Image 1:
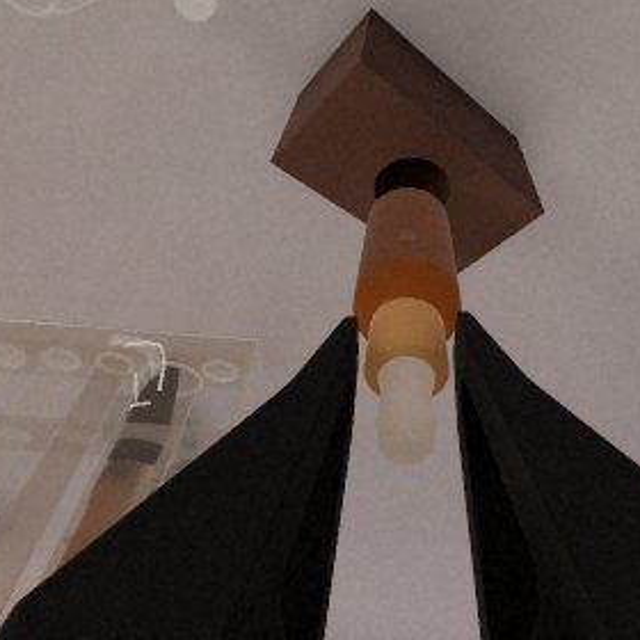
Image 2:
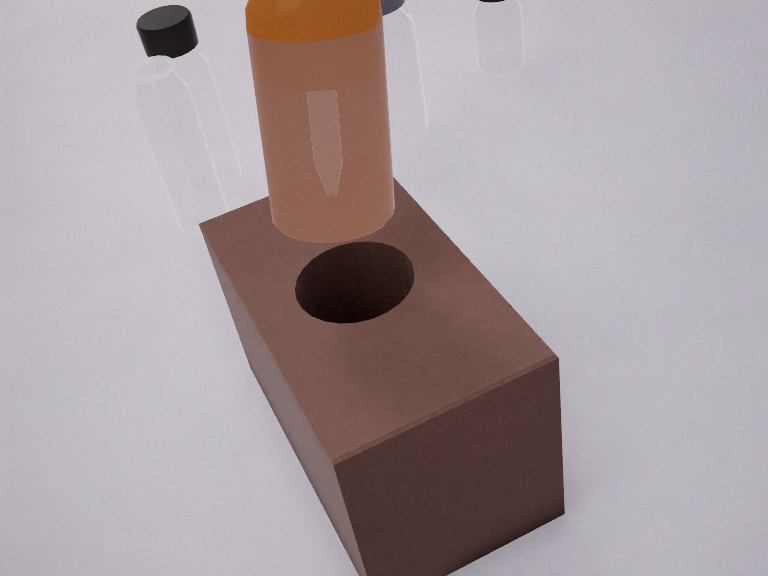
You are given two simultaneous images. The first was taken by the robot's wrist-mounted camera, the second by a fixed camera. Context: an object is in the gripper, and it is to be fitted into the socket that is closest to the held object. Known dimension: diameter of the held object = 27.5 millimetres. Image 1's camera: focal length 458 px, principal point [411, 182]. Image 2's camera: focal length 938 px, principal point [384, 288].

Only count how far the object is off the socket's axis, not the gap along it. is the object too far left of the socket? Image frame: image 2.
yes
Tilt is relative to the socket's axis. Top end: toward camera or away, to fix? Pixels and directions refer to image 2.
toward
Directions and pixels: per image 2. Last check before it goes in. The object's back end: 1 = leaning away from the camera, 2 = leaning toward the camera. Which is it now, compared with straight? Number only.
1
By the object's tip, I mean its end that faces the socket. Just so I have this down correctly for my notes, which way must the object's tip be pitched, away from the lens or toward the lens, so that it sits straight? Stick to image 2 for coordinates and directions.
Away
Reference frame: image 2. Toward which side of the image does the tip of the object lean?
Left
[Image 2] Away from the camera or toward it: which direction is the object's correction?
Toward the camera.
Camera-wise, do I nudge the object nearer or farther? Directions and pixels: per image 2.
nearer
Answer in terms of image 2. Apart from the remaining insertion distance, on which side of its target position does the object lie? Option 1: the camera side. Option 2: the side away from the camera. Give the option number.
2
